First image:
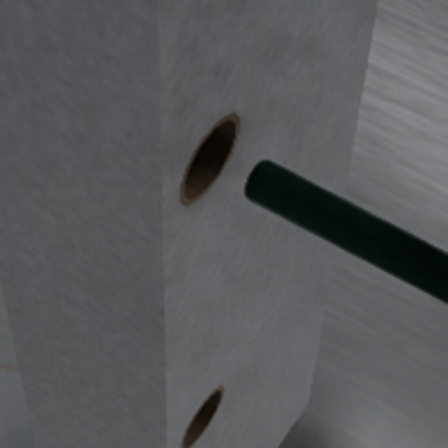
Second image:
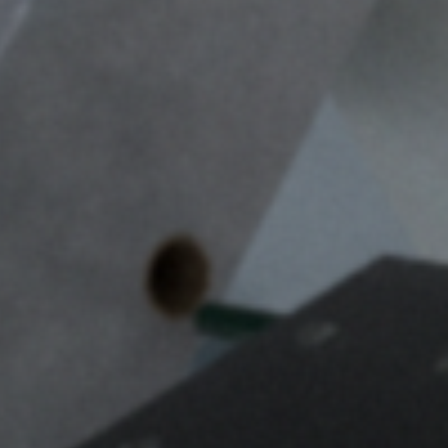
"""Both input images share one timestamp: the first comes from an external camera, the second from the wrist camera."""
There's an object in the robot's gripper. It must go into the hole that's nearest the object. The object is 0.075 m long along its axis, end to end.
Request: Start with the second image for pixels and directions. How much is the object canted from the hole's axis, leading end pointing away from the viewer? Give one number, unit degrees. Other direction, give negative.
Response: 1
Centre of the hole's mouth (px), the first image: (210, 159)
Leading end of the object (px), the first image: (250, 175)
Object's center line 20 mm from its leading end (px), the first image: (429, 275)
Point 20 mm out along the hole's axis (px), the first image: (380, 253)
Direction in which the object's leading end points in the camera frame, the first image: [-0.87, -0.49, 0.11]
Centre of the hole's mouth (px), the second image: (178, 277)
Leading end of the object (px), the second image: (203, 318)
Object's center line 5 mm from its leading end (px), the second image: (231, 324)
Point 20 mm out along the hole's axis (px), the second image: (293, 313)
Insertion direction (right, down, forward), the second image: [-0.69, -0.22, 0.69]
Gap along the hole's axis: 0.0057 m
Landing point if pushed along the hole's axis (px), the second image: (173, 308)
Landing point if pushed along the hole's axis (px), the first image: (202, 148)
